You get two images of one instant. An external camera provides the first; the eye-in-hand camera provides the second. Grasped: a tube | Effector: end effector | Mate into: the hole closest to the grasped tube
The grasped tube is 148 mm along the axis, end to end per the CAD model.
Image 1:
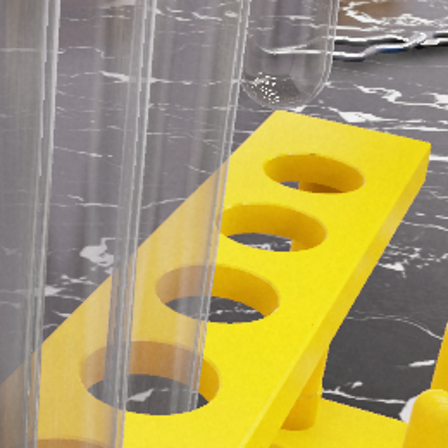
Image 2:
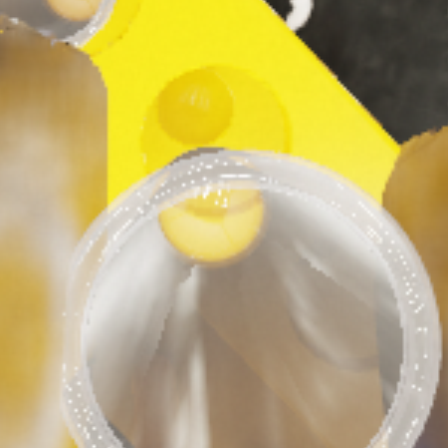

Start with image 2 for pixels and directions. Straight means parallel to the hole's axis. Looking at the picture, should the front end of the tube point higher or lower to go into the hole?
higher
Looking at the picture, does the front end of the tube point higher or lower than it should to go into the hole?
lower
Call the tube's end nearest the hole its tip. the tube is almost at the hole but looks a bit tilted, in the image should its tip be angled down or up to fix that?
its tip should be angled up.
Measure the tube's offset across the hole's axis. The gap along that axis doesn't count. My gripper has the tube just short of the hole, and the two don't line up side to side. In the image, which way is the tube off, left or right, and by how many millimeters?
Left, 2.5 mm
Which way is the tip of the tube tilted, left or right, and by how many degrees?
Right, 2 degrees
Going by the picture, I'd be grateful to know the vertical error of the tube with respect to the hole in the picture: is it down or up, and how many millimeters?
Down, 5.3 mm
